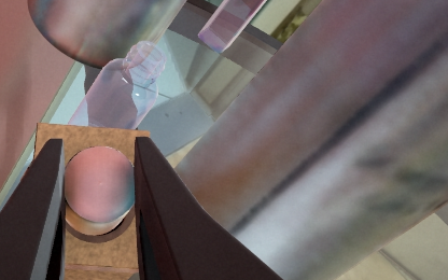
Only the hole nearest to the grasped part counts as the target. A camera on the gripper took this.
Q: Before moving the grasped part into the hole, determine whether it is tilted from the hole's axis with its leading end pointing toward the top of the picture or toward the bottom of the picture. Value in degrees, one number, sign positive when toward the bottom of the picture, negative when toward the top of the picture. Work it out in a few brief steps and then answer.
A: Leading end at x=93, y=200
20 mm back along its center line: x=99, y=184
If it were straight, that would be at x=97, y=187
The difference has a component of 2.3 px toward the top of the picture
At about 4.65 px/mm, that's 2.3 / 4.65 = 0.5 mm
Its back end leans asin(0.5 / 20) = 1° that way, so its leading end points toward the bottom of the picture
=> 1
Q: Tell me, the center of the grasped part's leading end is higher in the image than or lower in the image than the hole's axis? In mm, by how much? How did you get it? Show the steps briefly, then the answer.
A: Leading end at x=93, y=200, hole at x=96, y=200
Gap along the axis ≈ 17.8 mm
Pushed straight in, it lands at x=91, y=210
Its miss has a component of 9.6 px toward the bottom of the picture
Scale that way ≈ 3.67 px/mm
Offset = 9.6 / 3.67 = 2.6 mm
=> 2.6 mm lower
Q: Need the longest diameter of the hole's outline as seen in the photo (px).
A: 69
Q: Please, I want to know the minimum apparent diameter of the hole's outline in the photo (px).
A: 67
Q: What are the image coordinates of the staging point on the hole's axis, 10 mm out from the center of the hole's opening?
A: x=98, y=195
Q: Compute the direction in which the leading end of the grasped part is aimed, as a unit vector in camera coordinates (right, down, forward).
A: [-0.08, 0.38, 0.92]
